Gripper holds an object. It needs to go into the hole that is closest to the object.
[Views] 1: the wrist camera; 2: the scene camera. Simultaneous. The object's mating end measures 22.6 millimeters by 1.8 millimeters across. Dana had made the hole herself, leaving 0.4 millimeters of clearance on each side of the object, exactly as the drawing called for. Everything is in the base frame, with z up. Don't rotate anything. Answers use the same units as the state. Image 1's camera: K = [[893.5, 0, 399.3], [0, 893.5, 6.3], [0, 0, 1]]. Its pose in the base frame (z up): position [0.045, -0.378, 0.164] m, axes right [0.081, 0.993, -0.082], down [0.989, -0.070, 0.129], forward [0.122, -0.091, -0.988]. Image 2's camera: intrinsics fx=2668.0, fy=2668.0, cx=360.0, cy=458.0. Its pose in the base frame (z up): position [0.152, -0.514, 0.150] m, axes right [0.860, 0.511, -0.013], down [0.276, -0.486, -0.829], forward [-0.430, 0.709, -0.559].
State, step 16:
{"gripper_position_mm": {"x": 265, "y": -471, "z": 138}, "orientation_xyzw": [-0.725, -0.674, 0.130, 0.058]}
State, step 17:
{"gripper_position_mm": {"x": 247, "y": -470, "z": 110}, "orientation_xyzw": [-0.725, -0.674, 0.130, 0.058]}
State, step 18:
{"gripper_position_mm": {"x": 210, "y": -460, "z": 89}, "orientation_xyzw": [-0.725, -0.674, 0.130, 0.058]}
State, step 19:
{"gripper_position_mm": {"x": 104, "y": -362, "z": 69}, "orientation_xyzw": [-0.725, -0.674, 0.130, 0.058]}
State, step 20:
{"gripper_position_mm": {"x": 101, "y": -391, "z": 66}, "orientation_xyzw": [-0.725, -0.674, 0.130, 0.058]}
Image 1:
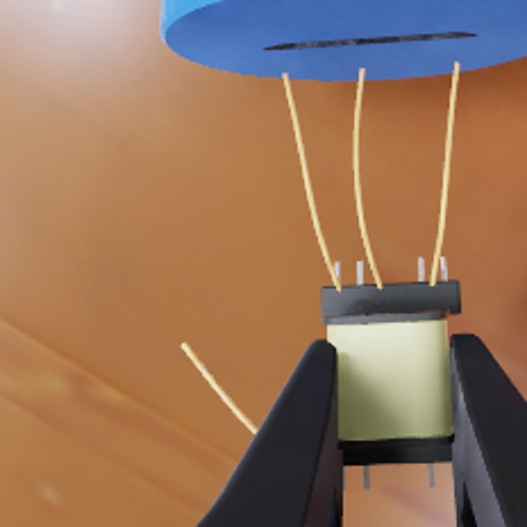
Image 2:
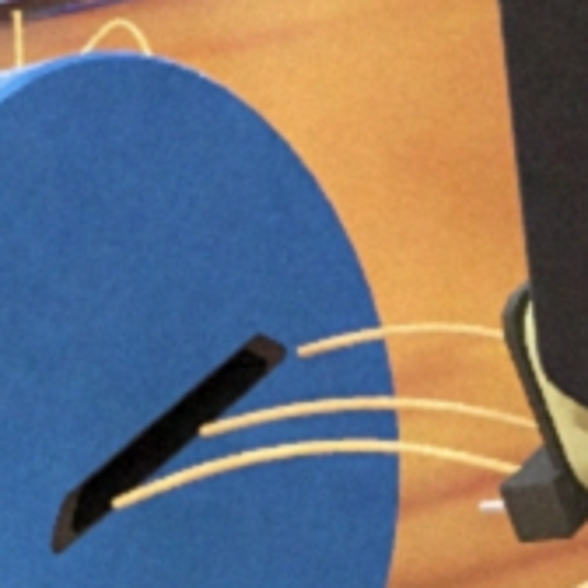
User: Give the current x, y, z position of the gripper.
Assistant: {"x": 101, "y": -391, "z": 66}
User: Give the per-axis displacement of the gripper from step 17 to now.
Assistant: {"x": -146, "y": 79, "z": -44}
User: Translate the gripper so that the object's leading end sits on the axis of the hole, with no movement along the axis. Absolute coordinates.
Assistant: {"x": 101, "y": -391, "z": 66}
